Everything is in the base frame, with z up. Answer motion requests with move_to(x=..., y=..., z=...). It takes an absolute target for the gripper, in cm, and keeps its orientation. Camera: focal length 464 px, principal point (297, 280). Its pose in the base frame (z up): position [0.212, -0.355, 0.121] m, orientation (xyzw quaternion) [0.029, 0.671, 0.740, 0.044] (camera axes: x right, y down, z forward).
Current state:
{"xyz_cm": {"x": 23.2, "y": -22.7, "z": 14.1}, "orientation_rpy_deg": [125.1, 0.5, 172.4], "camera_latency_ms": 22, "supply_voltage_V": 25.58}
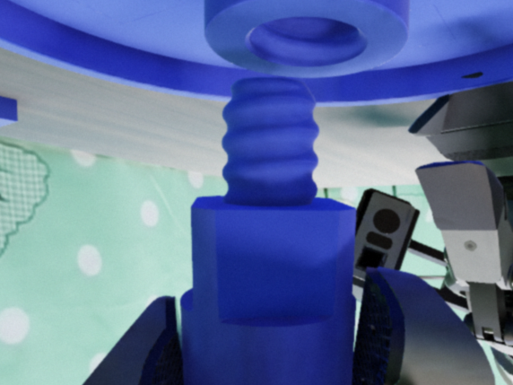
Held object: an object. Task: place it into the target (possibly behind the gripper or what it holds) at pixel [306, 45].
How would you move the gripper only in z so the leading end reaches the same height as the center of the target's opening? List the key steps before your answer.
Now at {"x": 23.2, "y": -22.7, "z": 14.1}
Move by {"x": 0.0, "y": 0.0, "z": -0.8}
x: 23.2 + 0.0 = 23.2
y: -22.7 + 0.0 = -22.7
z: 14.1 - 0.8 = 13.3
Final answer: move_to(x=23.2, y=-22.7, z=13.3)
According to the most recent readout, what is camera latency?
22 ms
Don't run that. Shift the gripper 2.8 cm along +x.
move_to(x=26.0, y=-22.7, z=14.1)
